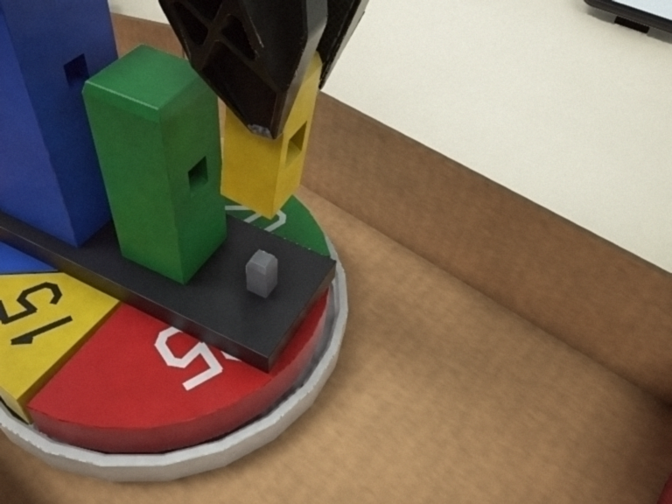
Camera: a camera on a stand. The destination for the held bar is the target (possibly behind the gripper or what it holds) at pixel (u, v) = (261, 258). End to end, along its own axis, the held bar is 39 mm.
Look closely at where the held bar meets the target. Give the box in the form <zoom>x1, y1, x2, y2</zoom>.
<zoom>210, 100, 430, 320</zoom>
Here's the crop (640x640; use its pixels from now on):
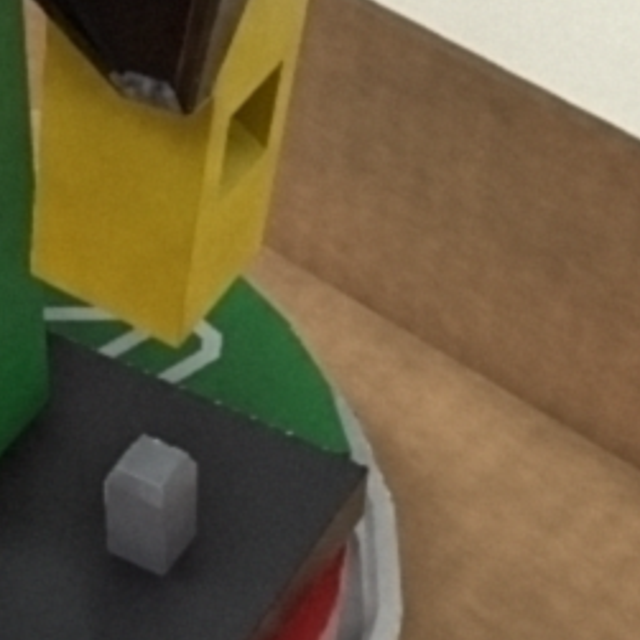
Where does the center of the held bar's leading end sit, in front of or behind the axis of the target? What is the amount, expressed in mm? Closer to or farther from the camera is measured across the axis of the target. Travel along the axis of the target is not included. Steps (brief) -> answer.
Leading end at [147, 262], target at [151, 459]
Gap along the axis ≈ 25.4 mm
Pushed straight on, it lands at [149, 465]
Its miss has a component of 6.2 px toward the viewer
Scale that way ≈ 7.95 px/mm
Offset = 6.2 / 7.95 = 0.8 mm
Answer: in front, 0.8 mm
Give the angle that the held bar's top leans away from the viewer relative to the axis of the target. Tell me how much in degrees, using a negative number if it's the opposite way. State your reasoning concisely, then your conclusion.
If it were straight, the held bar would be seen about 48° from end-on
It's seen about 44° from end-on
Its top leans 48 - 44 = 4° toward the viewer, so its leading end points away from the viewer
Answer: -4
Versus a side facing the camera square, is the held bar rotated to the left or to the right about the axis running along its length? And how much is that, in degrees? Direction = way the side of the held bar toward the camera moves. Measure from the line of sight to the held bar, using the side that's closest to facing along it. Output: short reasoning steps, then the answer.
Across its leading end, its midline runs from [75, 226] to [220, 299]
Square to the camera, that would run from [62, 250] to [231, 273]
So it's rolled about 26° to the left
Answer: left, 26°
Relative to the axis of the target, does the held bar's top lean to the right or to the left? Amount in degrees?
right, 5°
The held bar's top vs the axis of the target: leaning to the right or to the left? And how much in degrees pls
right, 5°
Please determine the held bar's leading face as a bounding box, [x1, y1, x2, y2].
[28, 179, 261, 351]
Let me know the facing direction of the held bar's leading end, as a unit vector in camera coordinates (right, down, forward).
[-0.18, 0.62, 0.77]
